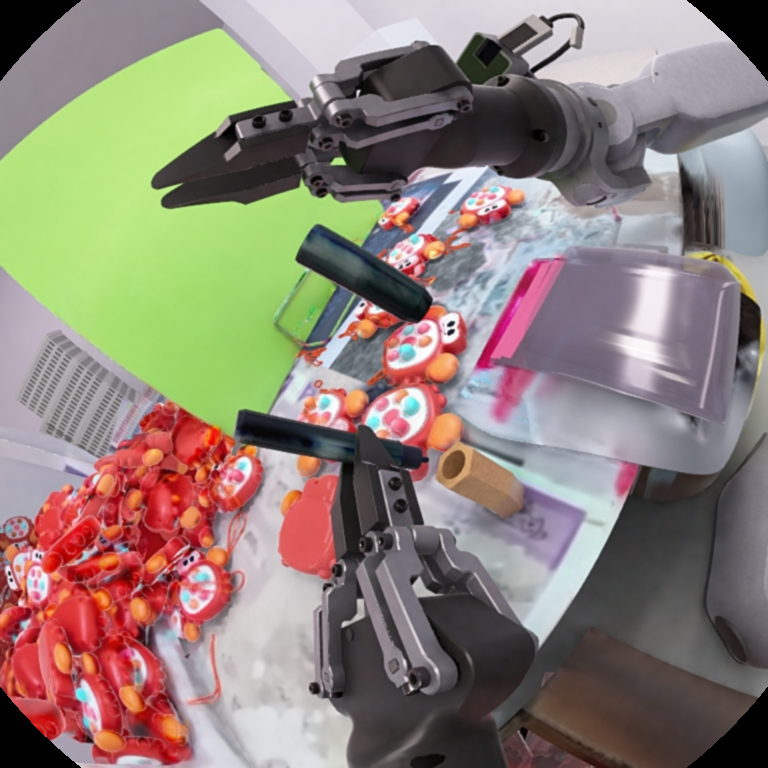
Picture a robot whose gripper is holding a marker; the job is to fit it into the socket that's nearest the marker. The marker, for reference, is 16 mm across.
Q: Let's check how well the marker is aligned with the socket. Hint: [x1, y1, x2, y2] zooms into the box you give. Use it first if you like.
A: [290, 370, 480, 560]
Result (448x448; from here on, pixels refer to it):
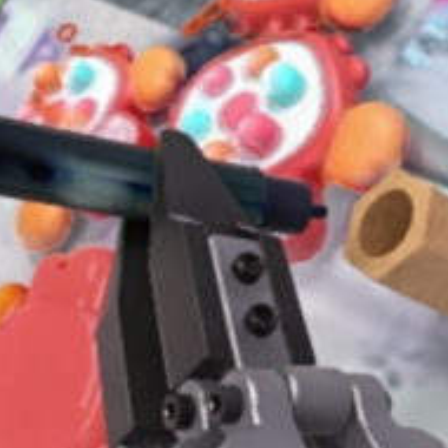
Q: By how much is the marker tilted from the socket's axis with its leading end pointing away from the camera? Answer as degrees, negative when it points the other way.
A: +2
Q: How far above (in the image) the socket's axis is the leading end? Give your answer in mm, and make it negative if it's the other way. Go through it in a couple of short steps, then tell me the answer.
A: Leading end at (326, 212), socket at (385, 223)
Gap along the axis ≈ 19.2 mm
Pushed straight in, it lands at (382, 242)
Its miss has a component of 18.4 px down in the image
Scale that way ≈ 4.07 px/mm
Offset = 18.4 / 4.07 = 4.5 mm
Answer: -4.5
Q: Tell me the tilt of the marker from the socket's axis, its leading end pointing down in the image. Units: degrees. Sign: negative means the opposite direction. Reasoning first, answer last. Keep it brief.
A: Leading end at (326, 212)
50 mm back along its center line: (126, 180)
If it were straight, that would be at (149, 115)
The difference has a component of 67.5 px down in the image
At about 4.92 px/mm, that's 67.5 / 4.92 = 13.7 mm
Its rear end leans asin(13.7 / 50) = 16° that way, so its leading end points up in the image
Answer: -16
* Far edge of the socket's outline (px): (365, 212)
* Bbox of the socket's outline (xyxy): [358, 189, 413, 257]
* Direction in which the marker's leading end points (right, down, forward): [0.87, 0.24, 0.44]
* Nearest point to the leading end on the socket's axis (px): (330, 192)
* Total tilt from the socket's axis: 16°
